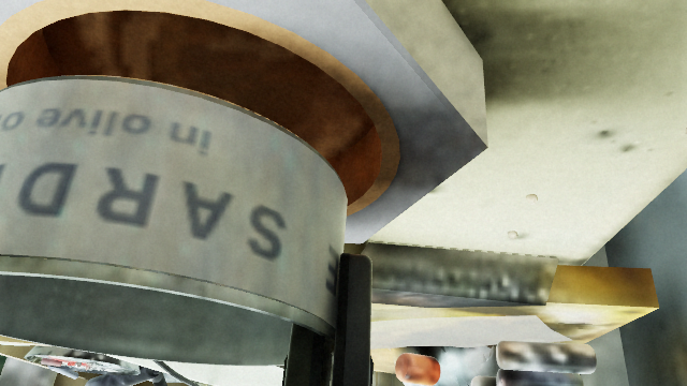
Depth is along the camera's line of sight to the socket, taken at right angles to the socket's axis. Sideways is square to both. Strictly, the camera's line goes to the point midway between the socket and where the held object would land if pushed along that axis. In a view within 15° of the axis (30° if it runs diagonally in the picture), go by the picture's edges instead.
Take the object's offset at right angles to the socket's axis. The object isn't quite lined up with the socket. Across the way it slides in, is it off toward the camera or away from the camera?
away
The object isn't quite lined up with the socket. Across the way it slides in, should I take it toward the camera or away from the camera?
toward
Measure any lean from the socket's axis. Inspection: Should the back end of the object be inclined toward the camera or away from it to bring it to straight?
The back end should be inclined 2° toward the camera.
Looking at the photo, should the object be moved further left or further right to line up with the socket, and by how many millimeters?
Further right, 4.7 mm
